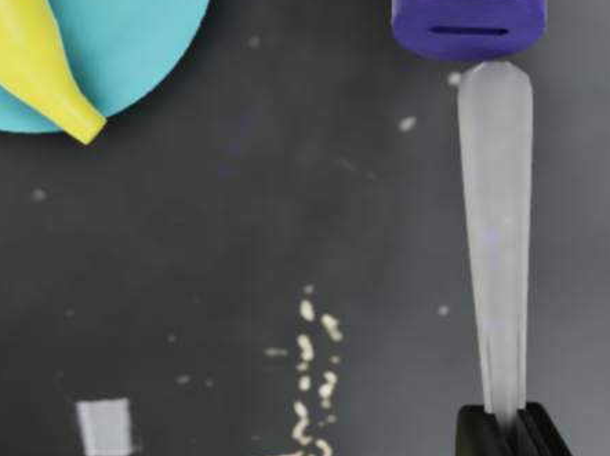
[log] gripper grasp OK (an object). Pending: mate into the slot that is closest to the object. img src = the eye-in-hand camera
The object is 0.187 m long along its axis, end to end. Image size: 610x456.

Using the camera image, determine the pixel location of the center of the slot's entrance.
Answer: (467, 30)
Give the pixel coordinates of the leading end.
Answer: (494, 62)
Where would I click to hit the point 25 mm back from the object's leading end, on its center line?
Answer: (497, 174)
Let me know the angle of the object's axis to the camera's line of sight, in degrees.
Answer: 65°
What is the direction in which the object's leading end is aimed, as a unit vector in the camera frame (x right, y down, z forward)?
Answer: [0.01, -0.98, 0.19]
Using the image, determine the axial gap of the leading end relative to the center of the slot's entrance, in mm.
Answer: 2.9 mm
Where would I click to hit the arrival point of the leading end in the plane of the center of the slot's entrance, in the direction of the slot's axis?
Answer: (494, 50)
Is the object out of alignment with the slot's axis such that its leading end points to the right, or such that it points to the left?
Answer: left
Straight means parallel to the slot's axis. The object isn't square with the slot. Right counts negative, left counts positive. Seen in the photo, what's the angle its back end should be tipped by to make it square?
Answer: 2°
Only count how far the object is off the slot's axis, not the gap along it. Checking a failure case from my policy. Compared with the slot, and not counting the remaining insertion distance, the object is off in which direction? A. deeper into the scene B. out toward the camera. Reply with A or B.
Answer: A
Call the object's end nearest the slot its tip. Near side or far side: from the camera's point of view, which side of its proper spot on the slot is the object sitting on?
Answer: Far side
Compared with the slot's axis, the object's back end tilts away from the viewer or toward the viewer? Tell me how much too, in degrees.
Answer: toward, 1°
